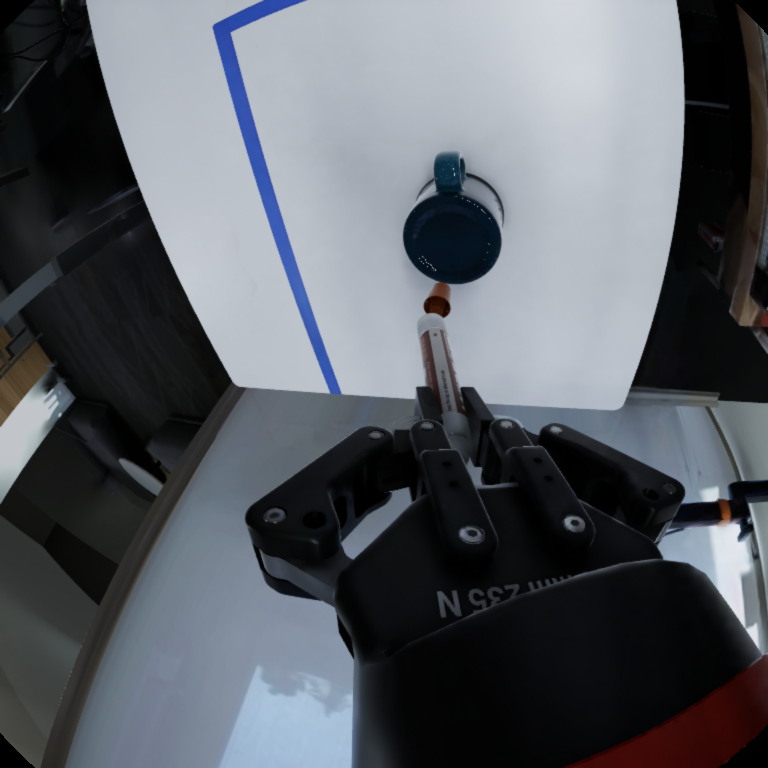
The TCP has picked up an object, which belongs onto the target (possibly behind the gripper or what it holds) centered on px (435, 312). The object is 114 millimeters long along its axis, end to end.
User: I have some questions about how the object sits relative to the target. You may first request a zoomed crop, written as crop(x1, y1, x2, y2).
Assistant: crop(400, 290, 500, 390)
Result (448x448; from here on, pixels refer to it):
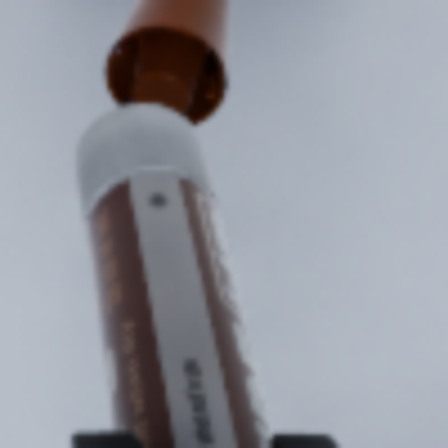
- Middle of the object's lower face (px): (139, 157)
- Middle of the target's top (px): (160, 98)
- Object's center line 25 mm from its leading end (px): (160, 266)
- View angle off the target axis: 34°
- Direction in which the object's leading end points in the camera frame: [0.00, -0.67, 0.74]
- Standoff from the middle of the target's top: 20.0 mm
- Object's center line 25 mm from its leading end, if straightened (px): (107, 271)
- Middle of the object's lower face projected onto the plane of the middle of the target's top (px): (160, 81)

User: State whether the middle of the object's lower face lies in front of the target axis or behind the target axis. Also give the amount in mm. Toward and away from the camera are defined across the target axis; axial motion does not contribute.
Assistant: 3.0 mm in front

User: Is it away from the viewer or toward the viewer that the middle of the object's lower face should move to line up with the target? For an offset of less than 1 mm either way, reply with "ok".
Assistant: Away

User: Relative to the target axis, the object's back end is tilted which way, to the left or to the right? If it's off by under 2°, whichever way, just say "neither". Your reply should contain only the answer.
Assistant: Right

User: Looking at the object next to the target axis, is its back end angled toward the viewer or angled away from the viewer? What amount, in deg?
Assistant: 6° toward

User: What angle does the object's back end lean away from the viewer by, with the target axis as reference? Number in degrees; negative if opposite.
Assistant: -6
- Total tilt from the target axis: 16°
